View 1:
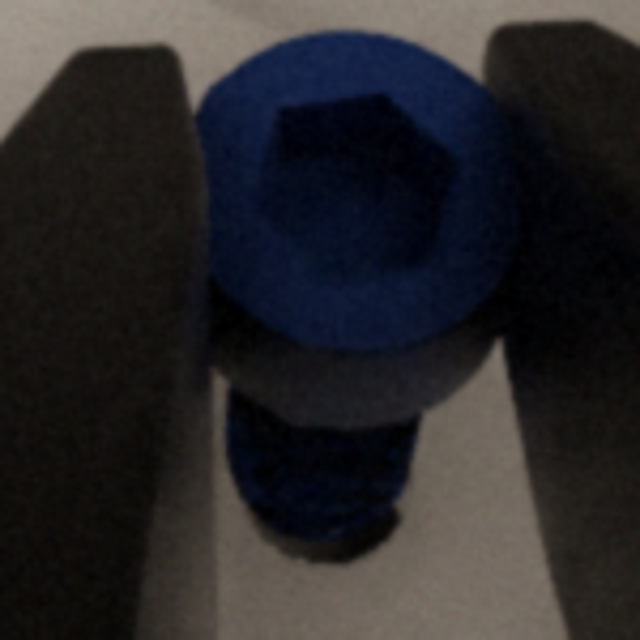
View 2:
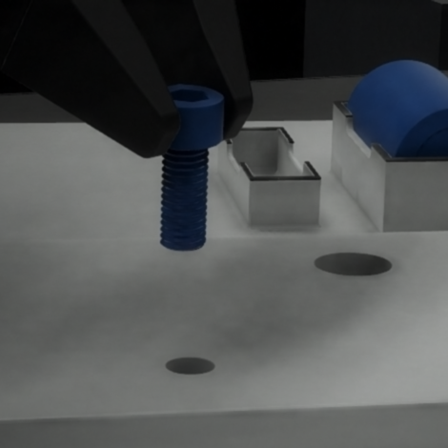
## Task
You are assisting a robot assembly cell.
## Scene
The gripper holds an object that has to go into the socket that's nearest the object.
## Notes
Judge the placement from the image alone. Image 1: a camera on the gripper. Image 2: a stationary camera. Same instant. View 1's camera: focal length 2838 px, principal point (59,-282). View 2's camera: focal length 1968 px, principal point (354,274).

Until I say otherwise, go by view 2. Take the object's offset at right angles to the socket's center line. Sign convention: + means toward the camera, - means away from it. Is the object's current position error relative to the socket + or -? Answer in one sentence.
The error is -.
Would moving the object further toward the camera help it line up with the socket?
Yes
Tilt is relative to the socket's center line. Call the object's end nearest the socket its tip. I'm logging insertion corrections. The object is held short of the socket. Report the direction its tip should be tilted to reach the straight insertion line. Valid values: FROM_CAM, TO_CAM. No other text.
TO_CAM
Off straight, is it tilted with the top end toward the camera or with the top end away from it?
Top toward
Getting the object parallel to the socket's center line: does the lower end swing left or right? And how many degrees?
Right, 1°
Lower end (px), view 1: (317,450)
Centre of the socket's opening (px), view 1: (324,476)
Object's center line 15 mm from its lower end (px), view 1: (334,323)
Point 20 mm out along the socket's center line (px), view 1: (326,370)
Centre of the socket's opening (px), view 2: (190,365)
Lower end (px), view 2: (182,243)
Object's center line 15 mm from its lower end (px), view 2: (185,166)
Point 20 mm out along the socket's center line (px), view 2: (192,261)
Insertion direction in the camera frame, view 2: [-0.04, 0.95, 0.30]
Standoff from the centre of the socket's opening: 2.22 cm
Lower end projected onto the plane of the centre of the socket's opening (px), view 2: (180,357)
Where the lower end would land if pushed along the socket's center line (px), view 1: (315,559)
